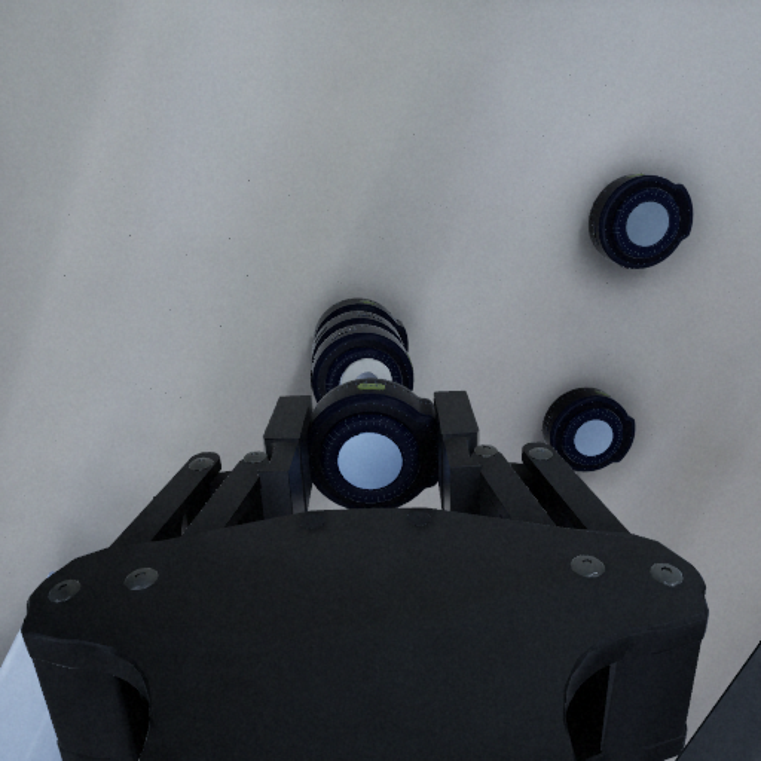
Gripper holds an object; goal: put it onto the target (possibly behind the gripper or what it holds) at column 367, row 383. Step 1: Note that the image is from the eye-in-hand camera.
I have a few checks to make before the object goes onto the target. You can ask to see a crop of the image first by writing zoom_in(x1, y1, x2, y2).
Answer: zoom_in(290, 290, 520, 520)
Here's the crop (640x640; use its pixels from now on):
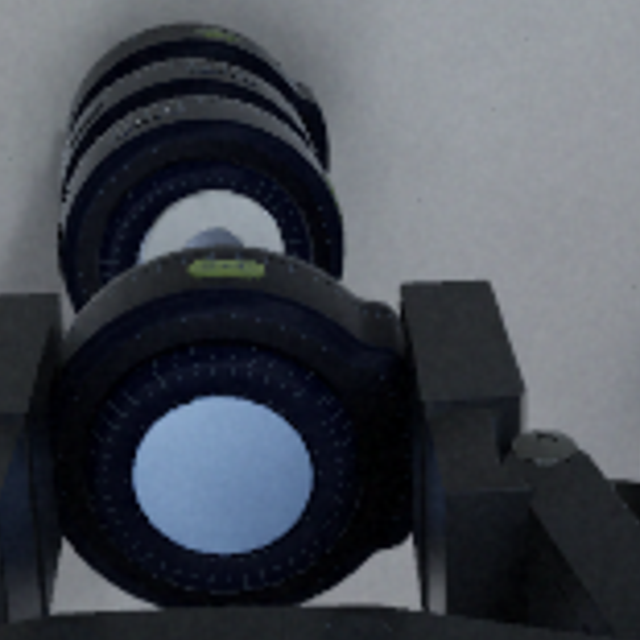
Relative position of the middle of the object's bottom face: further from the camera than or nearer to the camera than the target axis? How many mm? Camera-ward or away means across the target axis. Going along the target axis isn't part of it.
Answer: Nearer, 0.3 mm
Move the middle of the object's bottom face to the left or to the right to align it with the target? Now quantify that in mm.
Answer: Right, 0.8 mm
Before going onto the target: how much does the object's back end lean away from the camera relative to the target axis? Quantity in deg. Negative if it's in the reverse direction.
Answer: 2
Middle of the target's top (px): (215, 261)
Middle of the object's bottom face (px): (237, 404)
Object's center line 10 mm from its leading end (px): (235, 463)
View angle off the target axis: 20 degrees
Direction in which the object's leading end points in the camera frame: [0.01, -0.39, 0.92]
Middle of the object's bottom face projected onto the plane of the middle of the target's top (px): (207, 260)
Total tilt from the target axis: 7 degrees
